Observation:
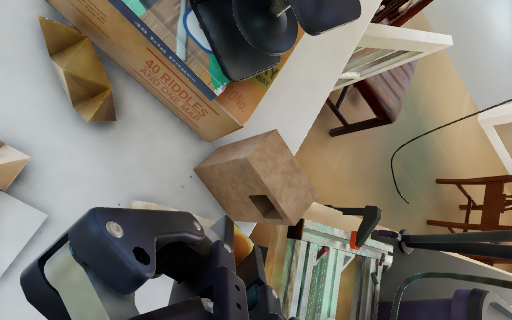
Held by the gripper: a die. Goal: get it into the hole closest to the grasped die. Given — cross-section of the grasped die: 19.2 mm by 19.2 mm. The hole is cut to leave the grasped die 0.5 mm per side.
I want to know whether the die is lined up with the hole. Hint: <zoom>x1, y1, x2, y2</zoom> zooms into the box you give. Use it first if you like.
<zoom>210, 160, 320, 270</zoom>
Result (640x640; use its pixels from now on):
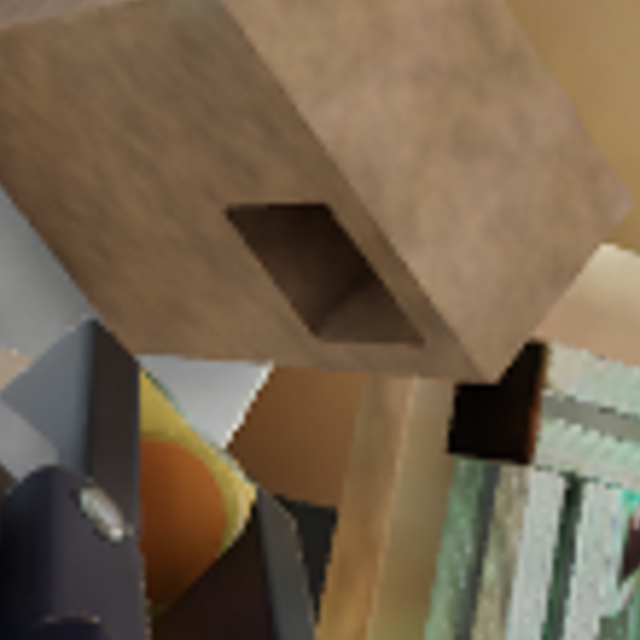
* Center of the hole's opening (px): [321, 274]
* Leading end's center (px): [193, 422]
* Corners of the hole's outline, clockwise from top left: [218, 206], [326, 201], [429, 347], [316, 340]
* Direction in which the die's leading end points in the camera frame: [0.72, -0.68, 0.14]
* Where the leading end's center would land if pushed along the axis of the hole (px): [336, 259]

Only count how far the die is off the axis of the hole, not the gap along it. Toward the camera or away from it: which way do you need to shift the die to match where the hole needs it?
Away

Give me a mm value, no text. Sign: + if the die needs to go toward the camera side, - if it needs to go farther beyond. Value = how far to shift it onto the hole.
-5.3

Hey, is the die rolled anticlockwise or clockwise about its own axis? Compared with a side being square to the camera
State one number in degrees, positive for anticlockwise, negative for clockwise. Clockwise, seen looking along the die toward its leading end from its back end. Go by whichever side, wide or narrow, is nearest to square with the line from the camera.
-20.7

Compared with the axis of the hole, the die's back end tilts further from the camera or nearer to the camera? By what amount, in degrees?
22.8° further

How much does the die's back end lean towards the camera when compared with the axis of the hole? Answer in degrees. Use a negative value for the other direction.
-22.8
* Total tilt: 23.2°
